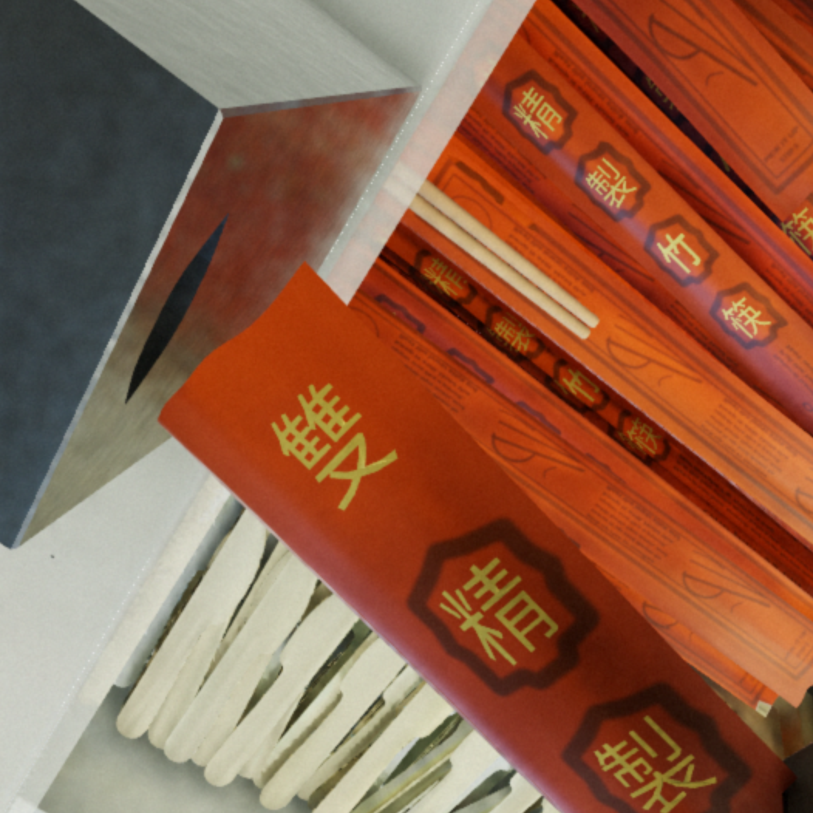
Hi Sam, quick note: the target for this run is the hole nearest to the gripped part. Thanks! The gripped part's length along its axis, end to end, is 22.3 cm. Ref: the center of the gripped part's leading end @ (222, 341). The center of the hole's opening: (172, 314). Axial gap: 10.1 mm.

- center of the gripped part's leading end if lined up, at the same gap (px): (243, 363)
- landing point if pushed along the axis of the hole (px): (140, 283)
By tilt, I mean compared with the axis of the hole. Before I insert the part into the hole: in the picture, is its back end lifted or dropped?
Dropped
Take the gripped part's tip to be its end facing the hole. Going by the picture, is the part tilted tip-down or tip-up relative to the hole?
tip-up
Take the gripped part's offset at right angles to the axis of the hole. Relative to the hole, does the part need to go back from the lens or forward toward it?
Back from the lens, 16 mm.
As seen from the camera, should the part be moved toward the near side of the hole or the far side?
far
